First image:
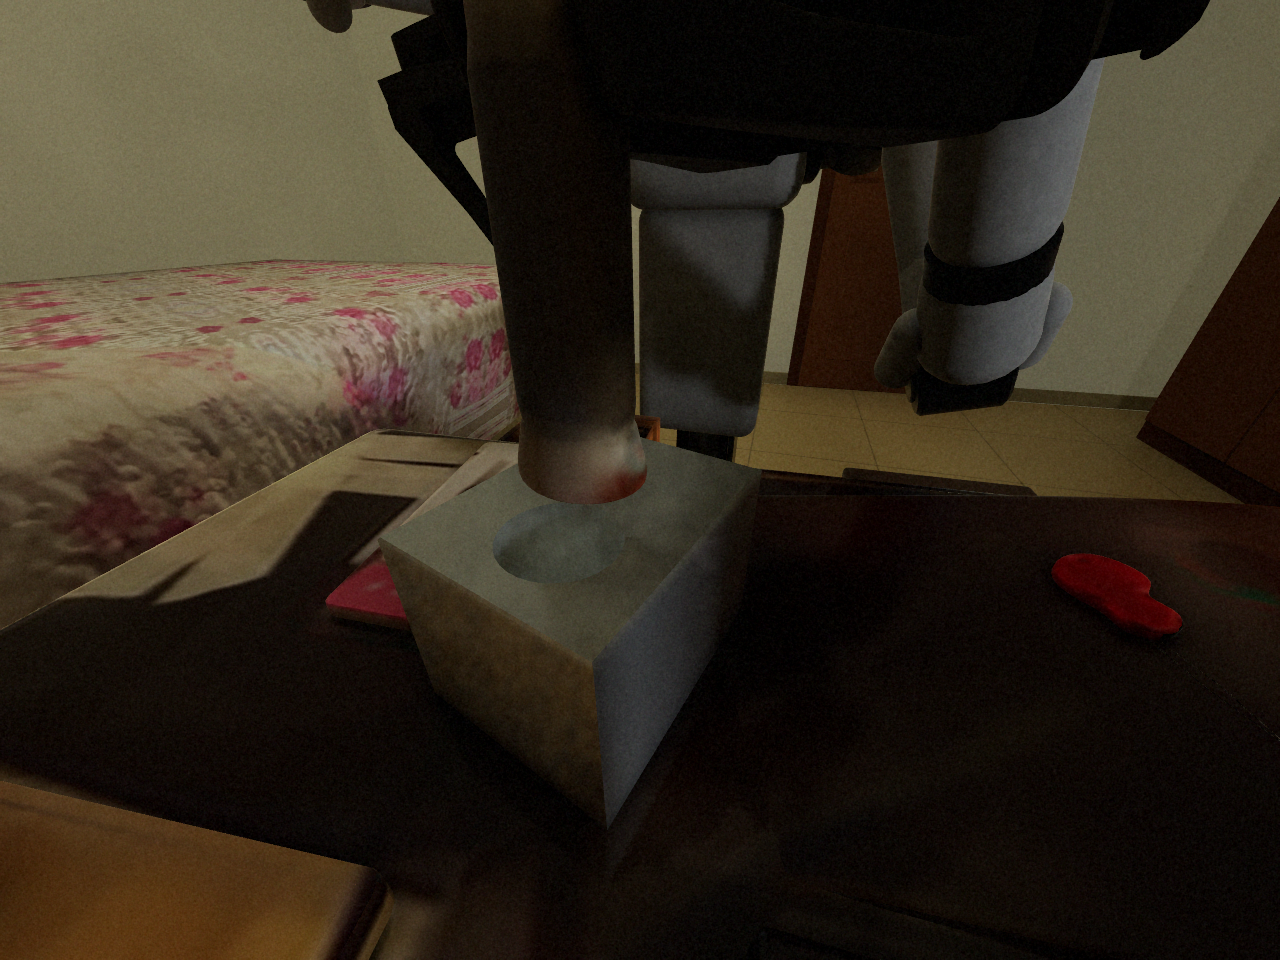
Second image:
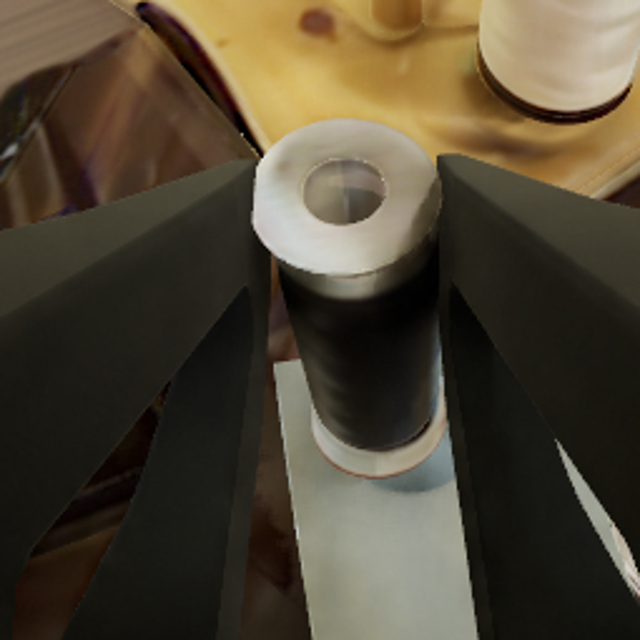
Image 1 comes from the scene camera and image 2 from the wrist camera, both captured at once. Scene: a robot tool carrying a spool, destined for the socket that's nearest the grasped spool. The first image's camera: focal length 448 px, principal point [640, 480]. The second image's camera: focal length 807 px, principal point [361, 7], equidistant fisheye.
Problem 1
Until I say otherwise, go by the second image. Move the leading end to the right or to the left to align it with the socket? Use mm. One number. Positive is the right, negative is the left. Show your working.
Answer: Leading end at [378, 421], socket at [410, 430]
Gap along the axis ≈ 13.9 mm
Pushed straight in, it lands at [383, 449]
Its miss has a component of 29.7 px to the left
Scale that way ≈ 5.96 px/mm
Offset = 29.7 / 5.96 = 5.0 mm
Final answer: 5.0
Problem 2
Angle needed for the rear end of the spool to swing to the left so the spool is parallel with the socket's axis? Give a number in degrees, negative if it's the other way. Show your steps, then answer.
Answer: Leading end at [378, 421]
50 mm back along its center line: [348, 256]
If it were straight, that would be at [350, 253]
The difference has a component of 2.3 px to the left
At about 9.79 px/mm, that's 2.3 / 9.79 = 0.2 mm
Its rear end leans asin(0.2 / 50) = 0° that way
Final answer: 0
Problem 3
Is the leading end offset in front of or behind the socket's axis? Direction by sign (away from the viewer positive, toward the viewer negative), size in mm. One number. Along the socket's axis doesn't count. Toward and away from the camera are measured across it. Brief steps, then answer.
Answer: The second image: leading end at [378, 421], socket at [410, 430]
The first image: leading end at [585, 473], socket at [559, 538]
Let g be the gap along the axis, d the offset away from the second image's camera, and s the offset to the right in the second image
s ≈ -5.0 mm
In the second image it looks 1.8 mm out along the axis: 0.34 g + 0.94 d + 0.05 s = 1.8
In the first image it looks 9.8 mm out along the axis: 0.8 g - 0.38 d + 0.47 s = 9.8
Solving: g = 13.8 mm, d = -2.8 mm
Final answer: -2.8
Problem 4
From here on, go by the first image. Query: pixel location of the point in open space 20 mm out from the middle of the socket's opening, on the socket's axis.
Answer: [547, 437]
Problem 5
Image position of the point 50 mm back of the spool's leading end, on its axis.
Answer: [558, 66]
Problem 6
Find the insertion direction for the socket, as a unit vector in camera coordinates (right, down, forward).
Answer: [0.00, 0.86, 0.51]
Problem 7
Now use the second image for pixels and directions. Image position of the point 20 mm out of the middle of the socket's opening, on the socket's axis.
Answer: [407, 386]
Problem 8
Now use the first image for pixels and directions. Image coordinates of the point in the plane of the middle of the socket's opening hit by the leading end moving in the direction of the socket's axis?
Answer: [590, 540]
